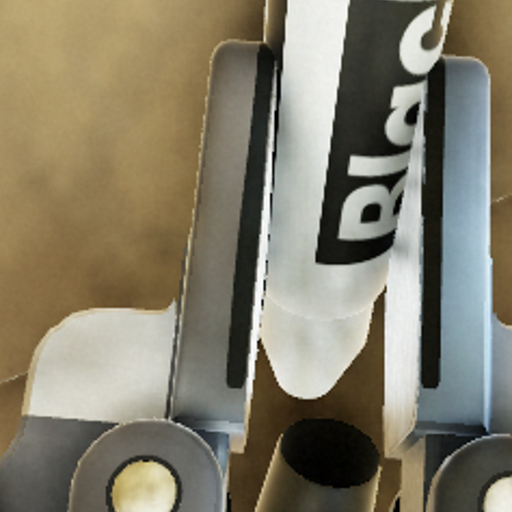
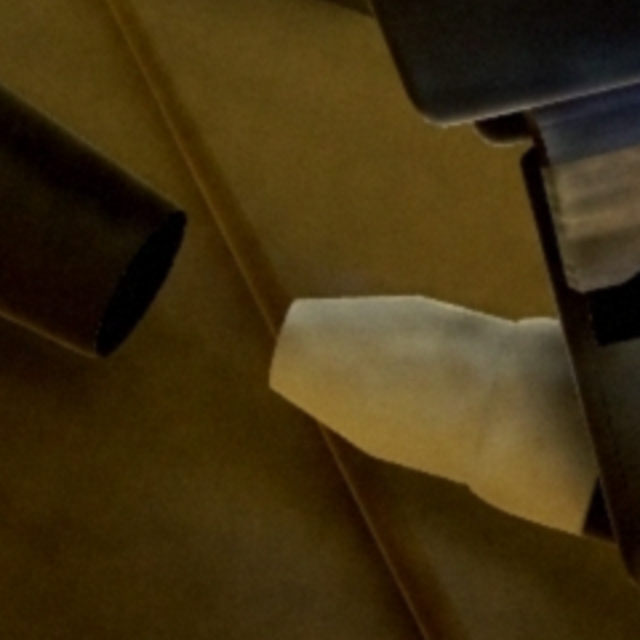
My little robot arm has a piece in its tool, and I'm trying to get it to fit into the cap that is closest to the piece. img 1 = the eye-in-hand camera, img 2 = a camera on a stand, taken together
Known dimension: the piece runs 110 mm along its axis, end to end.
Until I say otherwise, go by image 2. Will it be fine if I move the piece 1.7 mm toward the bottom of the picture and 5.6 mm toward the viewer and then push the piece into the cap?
No. Swing the piece's rear end 14 degrees toward the bottom of the picture, pivoting on its leading end. Then make that move, and guide it straight in.
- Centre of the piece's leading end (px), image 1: [305, 375]
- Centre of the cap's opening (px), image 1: [329, 452]
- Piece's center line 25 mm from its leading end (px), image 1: [324, 238]
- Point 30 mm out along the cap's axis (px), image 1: [374, 276]
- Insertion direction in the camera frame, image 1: [-0.17, 0.85, 0.49]
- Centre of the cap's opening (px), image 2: [138, 283]
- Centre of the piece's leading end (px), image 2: [283, 343]
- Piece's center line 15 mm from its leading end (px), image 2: [451, 392]
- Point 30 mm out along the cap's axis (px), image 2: [443, 459]
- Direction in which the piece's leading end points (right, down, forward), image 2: [-0.92, -0.28, 0.28]
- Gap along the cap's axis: 12.7 mm
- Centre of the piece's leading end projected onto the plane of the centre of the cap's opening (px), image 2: [160, 273]
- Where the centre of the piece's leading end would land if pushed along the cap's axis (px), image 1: [290, 445]

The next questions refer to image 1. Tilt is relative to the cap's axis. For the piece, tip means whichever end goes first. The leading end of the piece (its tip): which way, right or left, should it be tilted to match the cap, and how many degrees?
Left, 3°

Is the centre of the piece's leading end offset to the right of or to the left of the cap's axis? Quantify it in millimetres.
Left, 5.8 mm

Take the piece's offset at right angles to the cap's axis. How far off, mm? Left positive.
5.8 mm
